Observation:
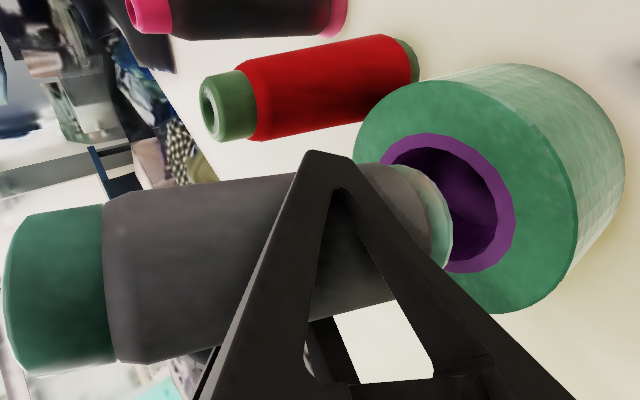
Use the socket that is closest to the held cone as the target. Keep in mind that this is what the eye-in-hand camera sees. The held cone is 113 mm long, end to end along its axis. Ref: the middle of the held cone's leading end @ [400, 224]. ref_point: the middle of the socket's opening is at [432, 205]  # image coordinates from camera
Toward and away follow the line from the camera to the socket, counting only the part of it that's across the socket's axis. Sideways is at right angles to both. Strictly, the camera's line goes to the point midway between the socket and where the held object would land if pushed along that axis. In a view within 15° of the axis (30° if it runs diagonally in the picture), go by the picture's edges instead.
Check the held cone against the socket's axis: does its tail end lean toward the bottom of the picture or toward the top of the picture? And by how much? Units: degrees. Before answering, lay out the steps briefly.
Leading end at [400, 224]
50 mm back along its center line: [284, 242]
If it were straight, that would be at [297, 285]
The difference has a component of 43.6 px toward the top of the picture
At about 3.14 px/mm, that's 43.6 / 3.14 = 13.9 mm
Its tail end leans asin(13.9 / 50) = 16° that way, so its leading end points toward the bottom of the picture
Final answer: 16° up
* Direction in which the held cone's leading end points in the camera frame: [0.87, -0.07, 0.49]
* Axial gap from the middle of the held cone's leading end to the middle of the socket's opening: 20.9 mm
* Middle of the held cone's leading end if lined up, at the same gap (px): [400, 224]
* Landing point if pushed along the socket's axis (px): [432, 206]
